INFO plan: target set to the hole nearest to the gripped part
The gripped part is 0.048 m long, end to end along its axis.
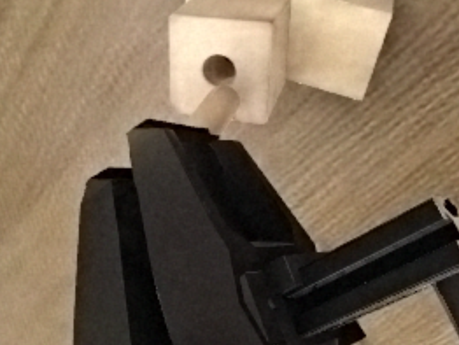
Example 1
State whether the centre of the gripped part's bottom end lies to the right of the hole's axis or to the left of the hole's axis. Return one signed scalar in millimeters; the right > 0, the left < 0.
2.3

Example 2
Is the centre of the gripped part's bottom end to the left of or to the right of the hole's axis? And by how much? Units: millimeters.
Right, 2.3 mm

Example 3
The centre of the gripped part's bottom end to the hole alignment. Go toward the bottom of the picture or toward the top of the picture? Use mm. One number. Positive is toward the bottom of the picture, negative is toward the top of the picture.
-7.4

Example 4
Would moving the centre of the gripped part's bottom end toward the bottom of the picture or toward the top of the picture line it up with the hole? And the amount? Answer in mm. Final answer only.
Up, 7.4 mm
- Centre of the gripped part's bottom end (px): (224, 99)
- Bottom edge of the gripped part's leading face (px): (224, 115)
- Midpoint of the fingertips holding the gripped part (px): (151, 147)
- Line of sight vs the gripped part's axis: 28 degrees
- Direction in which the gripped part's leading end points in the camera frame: [0.29, -0.43, 0.85]
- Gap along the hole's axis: 2.2 mm
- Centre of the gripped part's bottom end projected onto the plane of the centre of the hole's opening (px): (226, 96)
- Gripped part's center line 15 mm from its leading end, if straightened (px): (208, 123)
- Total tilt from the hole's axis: 1 degree
